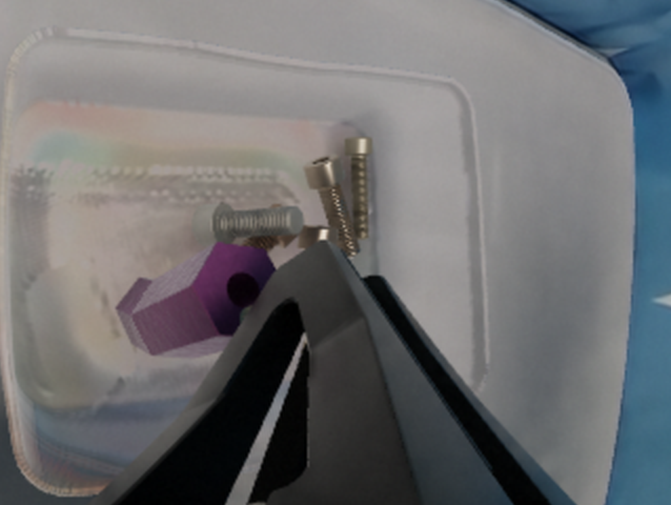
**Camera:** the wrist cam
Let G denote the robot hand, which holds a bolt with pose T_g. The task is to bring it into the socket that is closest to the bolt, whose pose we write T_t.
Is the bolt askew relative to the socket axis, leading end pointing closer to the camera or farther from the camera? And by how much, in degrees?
Can't tell exactly from this view: somewhere between 17 degrees closer and 18 degrees farther. A closer look or another angle would help.

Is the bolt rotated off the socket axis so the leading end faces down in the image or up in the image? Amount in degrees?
Hard to tell from this view: probably between 18 degrees up and 17 degrees down. A closer look or another angle would help.

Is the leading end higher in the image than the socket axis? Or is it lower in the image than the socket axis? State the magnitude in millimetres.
6.7 mm lower

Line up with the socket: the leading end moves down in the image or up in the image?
Up
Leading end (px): (249, 320)
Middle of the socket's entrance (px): (243, 290)
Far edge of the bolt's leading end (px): (259, 316)
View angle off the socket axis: 32 degrees
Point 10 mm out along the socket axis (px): (266, 279)
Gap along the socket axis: 2.6 mm
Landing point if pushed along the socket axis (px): (243, 322)
